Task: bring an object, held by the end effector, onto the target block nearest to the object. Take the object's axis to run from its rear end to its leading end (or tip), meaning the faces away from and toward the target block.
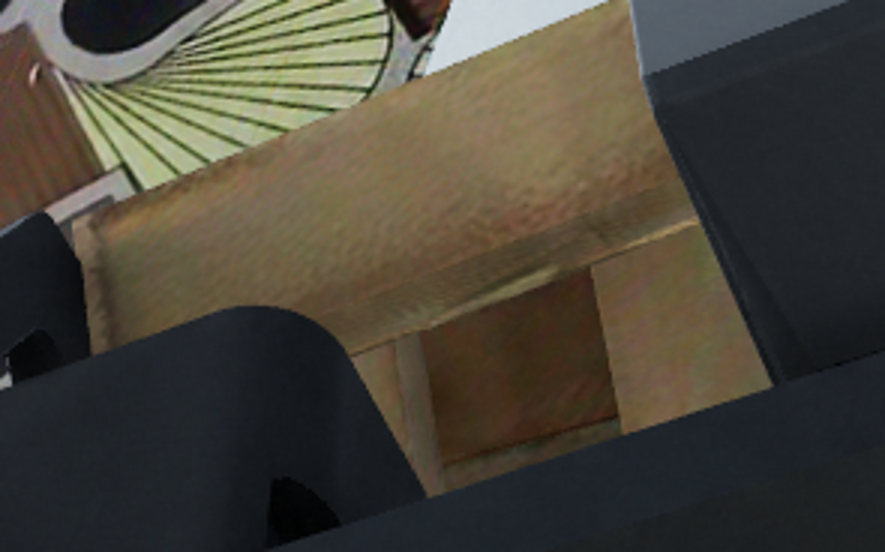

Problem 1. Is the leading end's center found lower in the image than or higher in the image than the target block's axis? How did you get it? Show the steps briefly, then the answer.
Leading end at (414,235), target block at (524,353)
Gap along the axis ≈ 46.2 mm
Pushed straight on, it lands at (538,367)
Its miss has a component of 15.8 px down in the image
Scale that way ≈ 7.37 px/mm
Offset = 15.8 / 7.37 = 2.1 mm
So: lower
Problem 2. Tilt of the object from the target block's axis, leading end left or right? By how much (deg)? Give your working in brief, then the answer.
Leading end at (414,235)
10 mm back along its center line: (380,200)
If it were straight, that would be at (380,200)
The difference has a component of 0.1 px left
At about 8.97 px/mm, that's 0.1 / 8.97 = 0.0 mm
Its rear end leans asin(0.0 / 10) = 0° that way
So: 0°
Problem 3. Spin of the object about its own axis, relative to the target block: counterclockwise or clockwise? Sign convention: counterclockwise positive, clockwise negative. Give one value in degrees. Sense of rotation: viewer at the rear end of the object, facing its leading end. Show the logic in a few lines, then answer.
Across its leading end, its midline runs from (136,344) to (710,119)
Matched to the target block, that would run from (134,320) to (718,144)
So it's rolled about 5° counterclockwise
So: 5
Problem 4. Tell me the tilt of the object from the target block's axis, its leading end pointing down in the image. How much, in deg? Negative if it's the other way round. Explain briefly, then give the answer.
Leading end at (414,235)
10 mm back along its center line: (380,200)
If it were straight, that would be at (380,200)
The difference has a component of 0.1 px down in the image
At about 8.7 px/mm, that's 0.1 / 8.7 = 0.0 mm
Its rear end leans asin(0.0 / 10) = 0° that way
So: 0
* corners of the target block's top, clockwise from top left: (415,302), (605,247), (642,409), (440,463)
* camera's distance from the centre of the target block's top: 24.3 cm
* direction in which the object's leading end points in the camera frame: [0.37, 0.47, 0.80]
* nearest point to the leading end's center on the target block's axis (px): (398,220)
